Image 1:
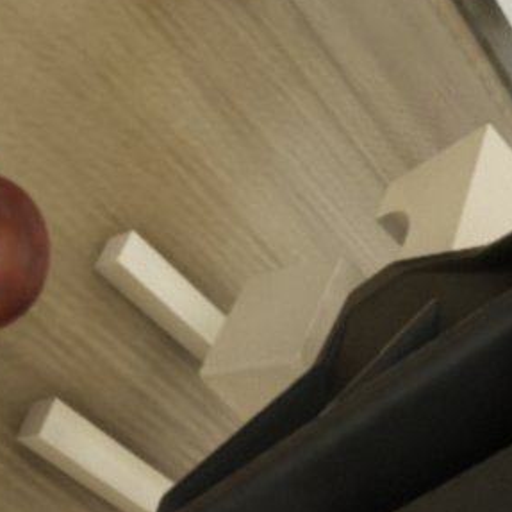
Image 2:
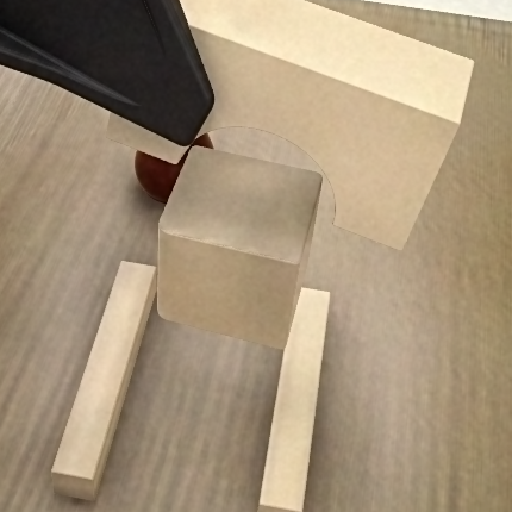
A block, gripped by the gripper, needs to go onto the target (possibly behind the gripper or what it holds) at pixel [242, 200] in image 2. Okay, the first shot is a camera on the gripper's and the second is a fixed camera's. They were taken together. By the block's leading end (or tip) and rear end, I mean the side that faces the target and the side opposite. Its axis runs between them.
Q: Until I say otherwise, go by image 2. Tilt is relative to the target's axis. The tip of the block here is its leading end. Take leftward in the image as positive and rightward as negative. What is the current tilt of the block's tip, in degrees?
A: 10°
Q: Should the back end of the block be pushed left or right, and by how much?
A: Left, 10°
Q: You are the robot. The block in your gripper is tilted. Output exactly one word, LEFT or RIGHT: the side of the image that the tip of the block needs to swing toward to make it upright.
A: RIGHT
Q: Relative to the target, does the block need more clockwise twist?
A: No.
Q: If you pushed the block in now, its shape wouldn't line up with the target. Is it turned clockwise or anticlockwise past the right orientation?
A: It's turned clockwise past it.
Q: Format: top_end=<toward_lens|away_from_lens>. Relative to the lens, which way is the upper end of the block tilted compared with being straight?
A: top_end=away_from_lens
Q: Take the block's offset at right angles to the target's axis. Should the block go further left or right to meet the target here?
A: left
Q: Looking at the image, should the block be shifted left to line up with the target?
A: Yes
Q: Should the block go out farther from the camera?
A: No
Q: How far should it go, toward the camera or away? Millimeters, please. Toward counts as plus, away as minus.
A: +1.5 mm
